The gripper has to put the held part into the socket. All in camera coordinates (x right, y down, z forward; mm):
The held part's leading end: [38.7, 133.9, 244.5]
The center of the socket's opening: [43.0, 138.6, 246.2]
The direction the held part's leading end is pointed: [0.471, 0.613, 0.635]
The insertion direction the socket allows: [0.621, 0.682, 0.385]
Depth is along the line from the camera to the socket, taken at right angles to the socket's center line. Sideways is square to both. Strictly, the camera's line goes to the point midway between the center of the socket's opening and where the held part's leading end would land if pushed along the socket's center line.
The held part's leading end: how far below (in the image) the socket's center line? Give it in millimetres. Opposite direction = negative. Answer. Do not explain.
-0.3
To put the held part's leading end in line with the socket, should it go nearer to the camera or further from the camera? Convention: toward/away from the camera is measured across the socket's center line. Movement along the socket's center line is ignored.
nearer
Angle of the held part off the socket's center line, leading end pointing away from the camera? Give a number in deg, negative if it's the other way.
17.1
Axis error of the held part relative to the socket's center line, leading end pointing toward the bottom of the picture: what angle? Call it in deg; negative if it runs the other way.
-1.9
